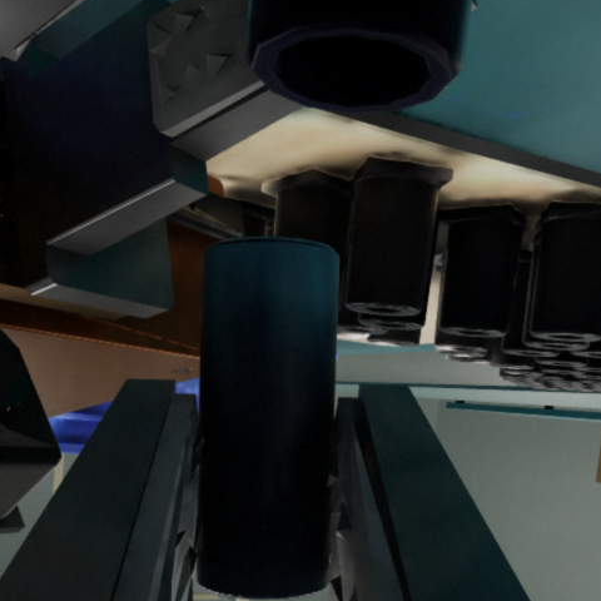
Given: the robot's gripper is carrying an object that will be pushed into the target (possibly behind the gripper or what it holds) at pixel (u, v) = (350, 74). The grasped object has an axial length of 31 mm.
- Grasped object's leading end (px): [270, 251]
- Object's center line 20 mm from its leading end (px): [265, 469]
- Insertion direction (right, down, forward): [0.10, -0.99, -0.11]
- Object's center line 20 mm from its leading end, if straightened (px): [249, 468]
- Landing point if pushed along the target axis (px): [288, 68]
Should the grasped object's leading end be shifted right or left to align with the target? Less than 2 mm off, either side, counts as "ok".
Right
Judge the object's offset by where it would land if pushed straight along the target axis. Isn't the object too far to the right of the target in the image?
No
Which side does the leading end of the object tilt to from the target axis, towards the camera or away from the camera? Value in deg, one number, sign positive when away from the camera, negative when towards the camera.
1
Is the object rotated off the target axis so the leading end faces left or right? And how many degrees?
Left, 4 degrees
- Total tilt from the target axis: 4 degrees
